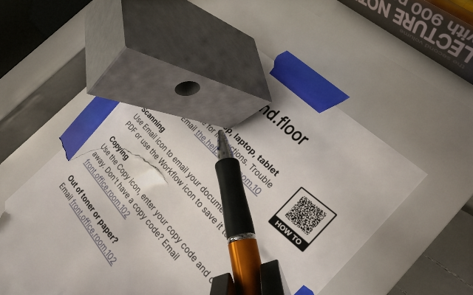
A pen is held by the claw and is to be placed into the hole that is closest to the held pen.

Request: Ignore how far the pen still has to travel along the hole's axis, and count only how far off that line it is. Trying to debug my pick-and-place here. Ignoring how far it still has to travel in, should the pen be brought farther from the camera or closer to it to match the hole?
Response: Farther
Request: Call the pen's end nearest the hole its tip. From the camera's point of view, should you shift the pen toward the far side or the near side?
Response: The far side
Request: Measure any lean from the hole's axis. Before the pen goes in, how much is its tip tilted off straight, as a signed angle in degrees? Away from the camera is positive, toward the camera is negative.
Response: +6°
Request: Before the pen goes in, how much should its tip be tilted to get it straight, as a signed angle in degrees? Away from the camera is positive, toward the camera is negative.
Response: -6°
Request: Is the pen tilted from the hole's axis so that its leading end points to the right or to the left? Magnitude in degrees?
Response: Right, 1°
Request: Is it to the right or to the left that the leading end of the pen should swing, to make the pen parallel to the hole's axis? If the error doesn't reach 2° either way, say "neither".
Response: neither
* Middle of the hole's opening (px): (187, 88)
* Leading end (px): (220, 130)
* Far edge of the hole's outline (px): (189, 95)
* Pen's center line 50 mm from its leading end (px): (239, 229)
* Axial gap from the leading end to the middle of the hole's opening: 33.7 mm
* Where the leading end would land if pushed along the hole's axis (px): (209, 75)
